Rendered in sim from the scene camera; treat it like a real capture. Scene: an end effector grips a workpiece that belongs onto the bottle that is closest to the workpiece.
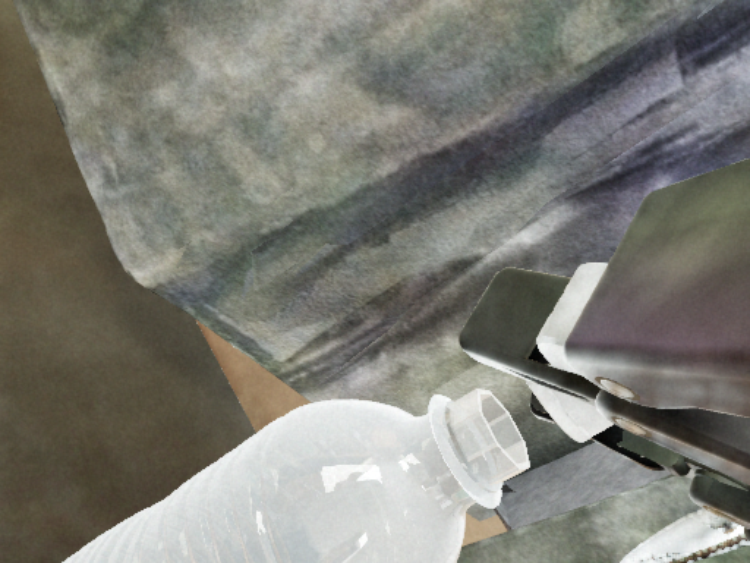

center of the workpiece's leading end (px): (543, 385)
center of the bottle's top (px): (503, 427)
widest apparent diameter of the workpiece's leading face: 135 px
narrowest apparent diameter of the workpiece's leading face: 23 px
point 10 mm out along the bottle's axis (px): (536, 408)
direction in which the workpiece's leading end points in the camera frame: [-0.75, 0.59, 0.30]
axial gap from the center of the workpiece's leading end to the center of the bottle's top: 17.4 mm
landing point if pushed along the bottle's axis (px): (479, 421)
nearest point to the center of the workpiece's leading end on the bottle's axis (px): (563, 394)
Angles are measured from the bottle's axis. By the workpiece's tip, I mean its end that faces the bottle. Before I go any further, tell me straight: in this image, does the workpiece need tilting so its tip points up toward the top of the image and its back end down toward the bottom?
Yes
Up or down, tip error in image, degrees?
Down 2.6°
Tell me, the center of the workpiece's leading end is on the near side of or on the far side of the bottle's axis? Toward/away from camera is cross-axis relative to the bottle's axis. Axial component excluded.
near side
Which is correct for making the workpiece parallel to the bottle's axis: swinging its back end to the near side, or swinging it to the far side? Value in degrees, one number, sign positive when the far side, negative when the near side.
-1.8
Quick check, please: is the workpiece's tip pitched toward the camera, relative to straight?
Yes
